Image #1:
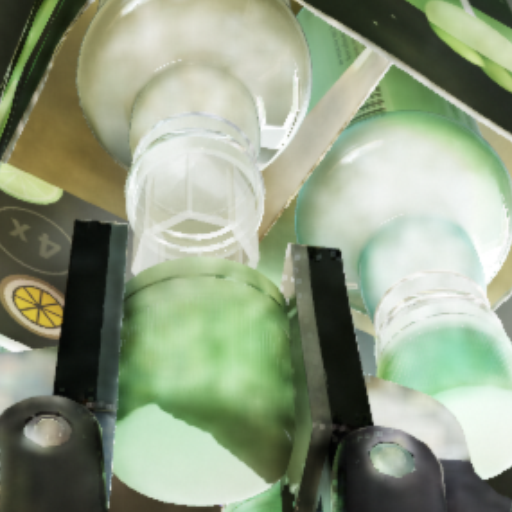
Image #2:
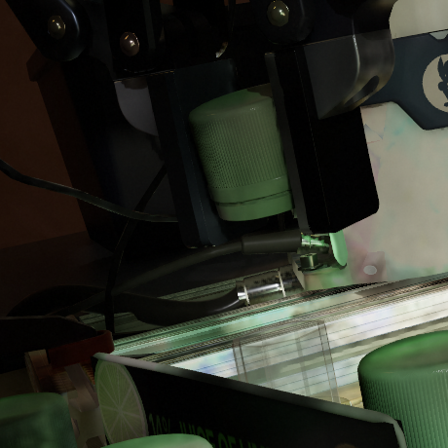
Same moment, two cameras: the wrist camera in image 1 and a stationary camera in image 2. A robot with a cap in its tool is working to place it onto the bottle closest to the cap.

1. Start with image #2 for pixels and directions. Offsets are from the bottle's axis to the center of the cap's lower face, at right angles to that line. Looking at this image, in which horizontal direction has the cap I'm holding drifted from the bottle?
To the right.
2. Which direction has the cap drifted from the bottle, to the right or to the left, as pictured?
It has drifted to the right.
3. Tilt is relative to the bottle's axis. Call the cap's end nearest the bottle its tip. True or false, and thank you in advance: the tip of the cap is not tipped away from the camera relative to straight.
False
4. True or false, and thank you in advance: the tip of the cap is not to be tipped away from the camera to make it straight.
True
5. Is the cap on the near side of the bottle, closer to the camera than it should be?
No
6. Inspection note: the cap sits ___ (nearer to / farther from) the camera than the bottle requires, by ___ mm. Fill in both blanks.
Farther from, 7.6 mm
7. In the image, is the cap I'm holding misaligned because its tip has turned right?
Yes
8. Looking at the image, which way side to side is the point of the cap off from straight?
Right
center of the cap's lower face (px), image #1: (200, 319)
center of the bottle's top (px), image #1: (195, 264)
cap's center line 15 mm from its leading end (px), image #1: (199, 404)
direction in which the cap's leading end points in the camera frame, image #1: [0.02, -0.71, 0.71]
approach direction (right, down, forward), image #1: [0.01, -0.57, 0.82]
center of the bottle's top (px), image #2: (278, 333)
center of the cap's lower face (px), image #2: (276, 199)
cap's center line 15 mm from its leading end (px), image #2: (256, 132)
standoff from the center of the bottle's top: 26.8 mm
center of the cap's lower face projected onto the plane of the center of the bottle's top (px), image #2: (301, 321)
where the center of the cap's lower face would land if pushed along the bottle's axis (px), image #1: (199, 216)
